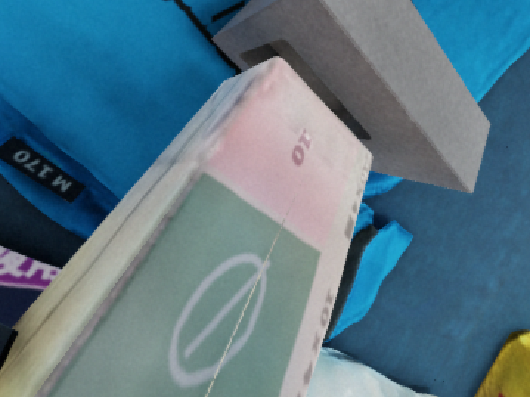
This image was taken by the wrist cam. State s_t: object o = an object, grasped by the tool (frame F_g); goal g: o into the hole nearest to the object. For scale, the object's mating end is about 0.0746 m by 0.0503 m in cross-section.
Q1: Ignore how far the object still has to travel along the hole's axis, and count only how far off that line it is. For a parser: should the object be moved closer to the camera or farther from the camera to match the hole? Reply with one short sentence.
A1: It should be moved farther from the camera.
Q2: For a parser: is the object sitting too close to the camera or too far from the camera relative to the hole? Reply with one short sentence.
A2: It is too close to the camera.
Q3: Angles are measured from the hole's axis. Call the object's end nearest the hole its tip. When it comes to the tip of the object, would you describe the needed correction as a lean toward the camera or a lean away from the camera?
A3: Toward
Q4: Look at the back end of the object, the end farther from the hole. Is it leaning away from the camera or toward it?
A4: Toward it
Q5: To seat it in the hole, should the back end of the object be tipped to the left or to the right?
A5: left
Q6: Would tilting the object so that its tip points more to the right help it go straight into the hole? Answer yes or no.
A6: yes
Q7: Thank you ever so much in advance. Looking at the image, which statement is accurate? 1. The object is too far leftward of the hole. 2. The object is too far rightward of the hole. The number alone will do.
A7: 2
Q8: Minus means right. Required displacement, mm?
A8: 4.2 mm
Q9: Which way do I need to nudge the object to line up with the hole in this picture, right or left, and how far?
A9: Left, 4.2 mm
